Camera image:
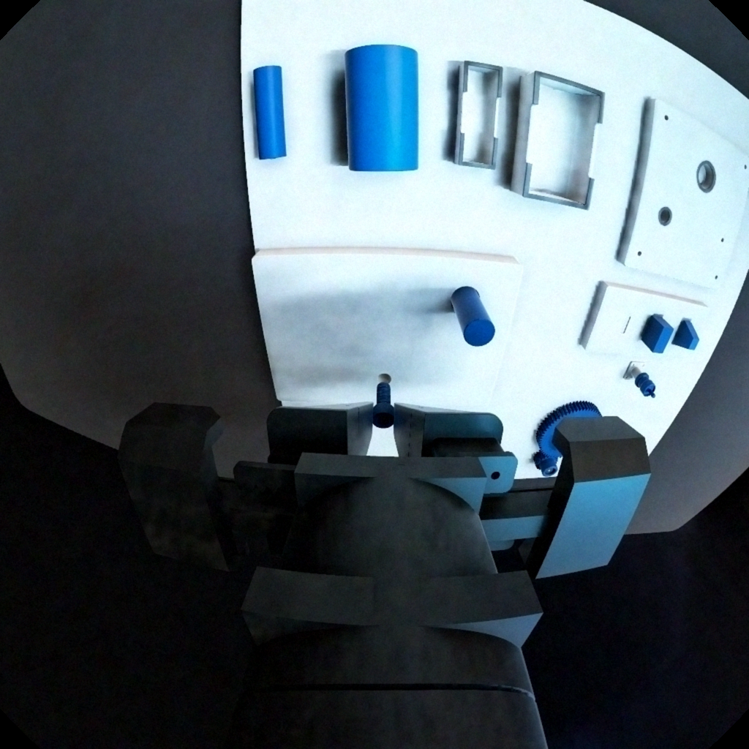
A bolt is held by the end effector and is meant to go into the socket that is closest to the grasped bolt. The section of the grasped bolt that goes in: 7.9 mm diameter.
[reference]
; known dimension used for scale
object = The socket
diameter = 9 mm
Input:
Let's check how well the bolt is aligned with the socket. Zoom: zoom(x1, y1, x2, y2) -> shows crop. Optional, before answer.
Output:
zoom(330, 310, 440, 420)
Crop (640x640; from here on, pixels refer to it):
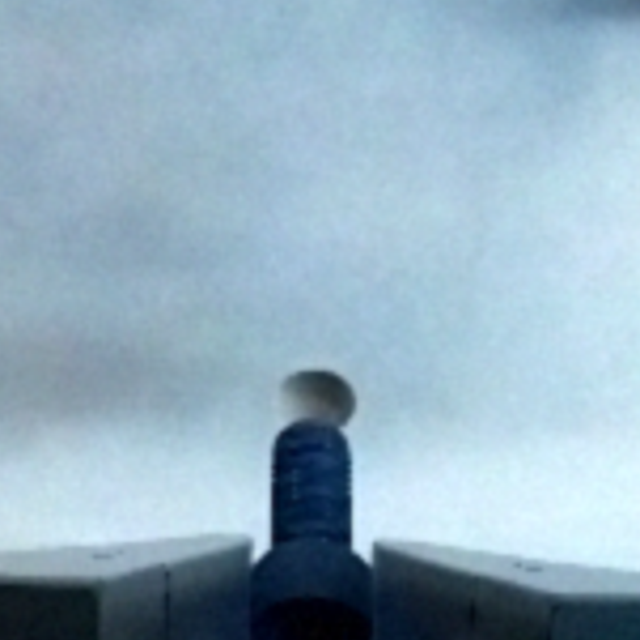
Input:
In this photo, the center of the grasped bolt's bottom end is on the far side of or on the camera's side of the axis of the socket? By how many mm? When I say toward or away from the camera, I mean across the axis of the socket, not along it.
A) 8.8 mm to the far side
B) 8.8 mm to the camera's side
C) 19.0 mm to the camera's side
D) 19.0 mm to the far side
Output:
B
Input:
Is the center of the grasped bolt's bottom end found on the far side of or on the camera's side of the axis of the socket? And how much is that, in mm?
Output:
8.8 mm to the camera's side
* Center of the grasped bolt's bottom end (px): [311, 449]
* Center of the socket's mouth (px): [314, 403]
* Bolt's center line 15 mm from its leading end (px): [310, 550]
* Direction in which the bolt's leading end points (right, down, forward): [0.03, -0.61, 0.80]
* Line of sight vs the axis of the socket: 39°
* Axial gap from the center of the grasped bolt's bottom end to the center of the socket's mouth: 18.4 mm
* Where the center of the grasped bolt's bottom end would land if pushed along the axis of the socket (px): [313, 339]
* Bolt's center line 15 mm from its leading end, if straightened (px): [310, 551]
